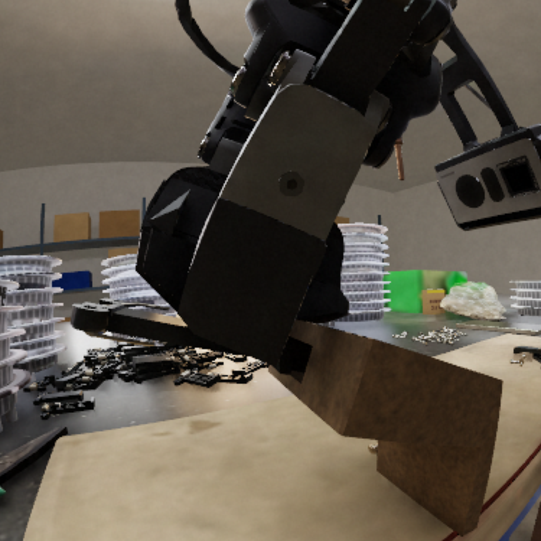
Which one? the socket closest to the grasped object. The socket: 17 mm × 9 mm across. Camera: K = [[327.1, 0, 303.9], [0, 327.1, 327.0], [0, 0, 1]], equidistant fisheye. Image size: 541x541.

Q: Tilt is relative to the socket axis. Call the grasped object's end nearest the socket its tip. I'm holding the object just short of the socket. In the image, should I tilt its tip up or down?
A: Down
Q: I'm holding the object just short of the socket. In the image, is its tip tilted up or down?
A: Up
